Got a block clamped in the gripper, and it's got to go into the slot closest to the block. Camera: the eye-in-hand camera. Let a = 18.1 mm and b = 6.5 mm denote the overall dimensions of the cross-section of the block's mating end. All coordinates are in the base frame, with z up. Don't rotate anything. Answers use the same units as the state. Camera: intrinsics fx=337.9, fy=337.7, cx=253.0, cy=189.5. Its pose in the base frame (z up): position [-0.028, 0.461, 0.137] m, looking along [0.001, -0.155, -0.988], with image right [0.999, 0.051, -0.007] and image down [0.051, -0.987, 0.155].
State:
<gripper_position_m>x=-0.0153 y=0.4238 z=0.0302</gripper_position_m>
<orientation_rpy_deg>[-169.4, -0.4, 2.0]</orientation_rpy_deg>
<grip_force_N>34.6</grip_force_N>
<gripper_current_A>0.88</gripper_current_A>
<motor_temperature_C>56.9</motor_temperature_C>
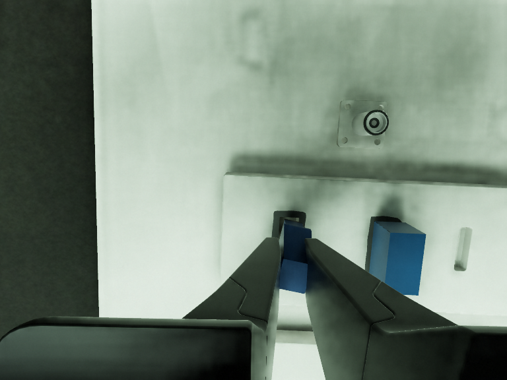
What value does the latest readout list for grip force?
34.6 N
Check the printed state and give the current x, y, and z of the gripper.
x=-0.0153 y=0.4238 z=0.0302
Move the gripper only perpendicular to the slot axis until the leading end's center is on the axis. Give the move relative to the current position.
x=0.0003 y=0.0000 z=0.0000
